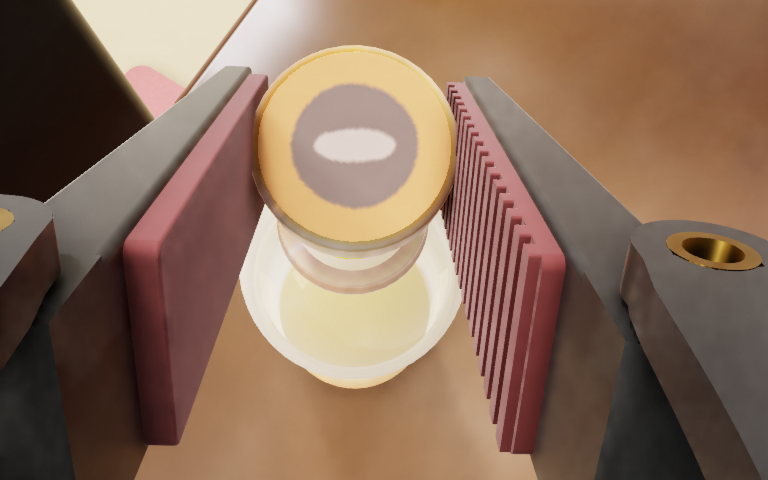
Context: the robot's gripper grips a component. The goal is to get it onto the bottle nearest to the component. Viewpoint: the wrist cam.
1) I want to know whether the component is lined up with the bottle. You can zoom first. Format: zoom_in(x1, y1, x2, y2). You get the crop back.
zoom_in(90, 50, 520, 480)
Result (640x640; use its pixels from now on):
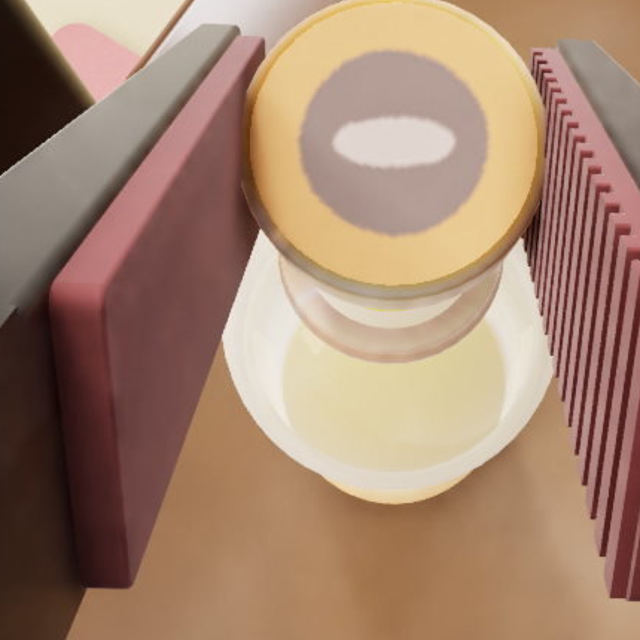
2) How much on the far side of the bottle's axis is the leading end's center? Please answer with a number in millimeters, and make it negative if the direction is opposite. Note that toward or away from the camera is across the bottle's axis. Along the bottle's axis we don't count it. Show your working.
Leading end at [394, 168], bottle at [391, 242]
Gap along the axis ≈ 37.7 mm
Pushed straight on, it lands at [394, 254]
Its miss has a component of 12.2 px to the near side
Scale that way ≈ 6.47 px/mm
Offset = 12.2 / 6.47 = 1.9 mm
Answer: -1.9
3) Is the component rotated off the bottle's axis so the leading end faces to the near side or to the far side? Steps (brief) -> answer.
Leading end at [394, 168]
10 mm back along its center line: [394, 149]
If it were straight, that would be at [394, 135]
The difference has a component of 13.4 px to the near side
At about 9.0 px/mm, that's 13.4 / 9.0 = 1.5 mm
Its tail end leans asin(1.5 / 10) = 9° that way, so its leading end points to the far side
Answer: far side
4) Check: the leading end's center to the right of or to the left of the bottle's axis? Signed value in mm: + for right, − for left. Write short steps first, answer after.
Leading end at [394, 168], bottle at [391, 242]
Gap along the axis ≈ 37.7 mm
Pushed straight on, it lands at [394, 254]
Its miss has a component of 3.2 px right
Scale that way ≈ 6.71 px/mm
Offset = 3.2 / 6.71 = 0.5 mm
Answer: +0.5
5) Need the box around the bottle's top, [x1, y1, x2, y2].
[280, 138, 500, 350]
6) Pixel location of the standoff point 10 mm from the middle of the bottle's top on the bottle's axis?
[391, 222]
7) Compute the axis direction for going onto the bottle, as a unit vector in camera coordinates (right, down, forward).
[-0.04, 0.23, 0.97]
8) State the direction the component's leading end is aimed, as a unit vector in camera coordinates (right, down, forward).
[-0.04, 0.09, 1.00]
